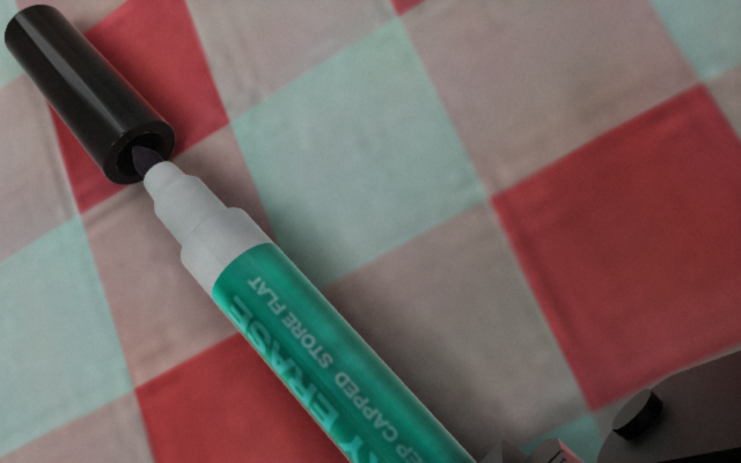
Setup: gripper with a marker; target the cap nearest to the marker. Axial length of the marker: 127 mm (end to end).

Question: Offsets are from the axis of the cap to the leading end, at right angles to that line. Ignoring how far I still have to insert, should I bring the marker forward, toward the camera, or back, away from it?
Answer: I should bring it back.
